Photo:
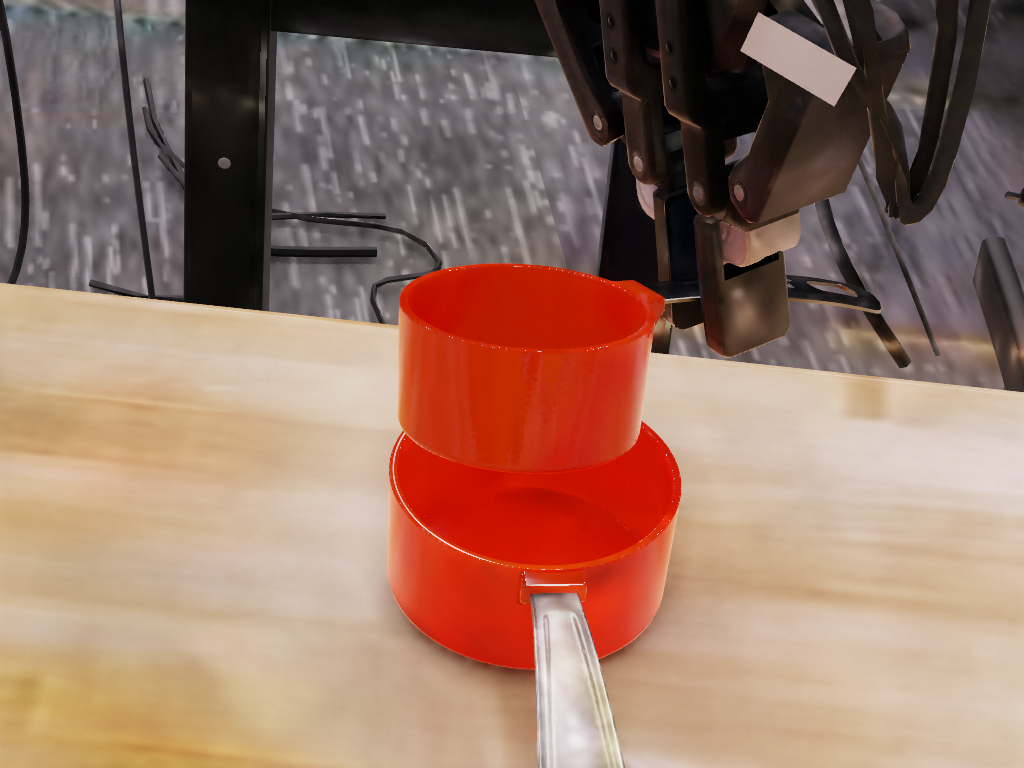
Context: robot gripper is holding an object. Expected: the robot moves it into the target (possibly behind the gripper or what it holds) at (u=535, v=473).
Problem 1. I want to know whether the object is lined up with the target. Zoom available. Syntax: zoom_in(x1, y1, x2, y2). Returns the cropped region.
zoom_in(260, 100, 860, 700)
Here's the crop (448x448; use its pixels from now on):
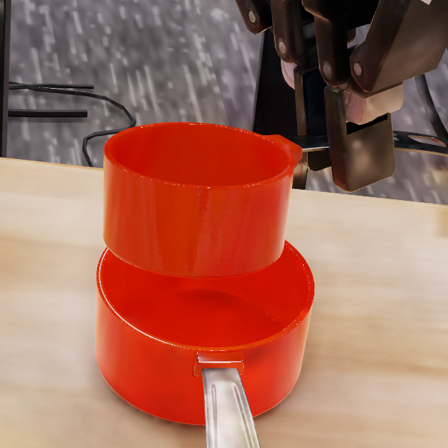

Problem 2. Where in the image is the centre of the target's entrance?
(205, 278)

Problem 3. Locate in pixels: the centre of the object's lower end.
(192, 245)

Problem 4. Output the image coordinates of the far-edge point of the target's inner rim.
(211, 216)

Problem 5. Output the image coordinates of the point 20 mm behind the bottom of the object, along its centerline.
(197, 188)

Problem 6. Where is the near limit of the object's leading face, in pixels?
(188, 280)

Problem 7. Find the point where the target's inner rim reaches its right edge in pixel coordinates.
(309, 289)

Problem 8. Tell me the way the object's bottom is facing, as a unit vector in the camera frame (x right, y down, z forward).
[-0.07, 0.93, 0.37]

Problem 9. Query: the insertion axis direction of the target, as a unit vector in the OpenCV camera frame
[-0.07, 0.80, 0.60]

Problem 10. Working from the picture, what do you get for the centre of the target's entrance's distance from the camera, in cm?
65.8 cm

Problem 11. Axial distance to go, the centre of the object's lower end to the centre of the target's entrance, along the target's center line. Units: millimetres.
11 mm

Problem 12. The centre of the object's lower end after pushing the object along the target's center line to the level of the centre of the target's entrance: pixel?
(190, 270)

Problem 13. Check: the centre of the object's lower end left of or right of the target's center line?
Left

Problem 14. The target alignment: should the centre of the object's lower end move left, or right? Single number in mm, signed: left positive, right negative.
-5

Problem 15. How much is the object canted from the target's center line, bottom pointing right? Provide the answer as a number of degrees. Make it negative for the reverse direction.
1

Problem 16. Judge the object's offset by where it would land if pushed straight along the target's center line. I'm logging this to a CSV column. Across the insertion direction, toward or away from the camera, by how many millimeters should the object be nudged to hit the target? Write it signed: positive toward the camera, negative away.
3

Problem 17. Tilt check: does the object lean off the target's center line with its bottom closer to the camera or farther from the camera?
Closer

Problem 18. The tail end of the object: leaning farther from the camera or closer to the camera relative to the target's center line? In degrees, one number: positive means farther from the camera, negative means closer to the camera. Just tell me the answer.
15

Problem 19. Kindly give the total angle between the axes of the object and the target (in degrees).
15
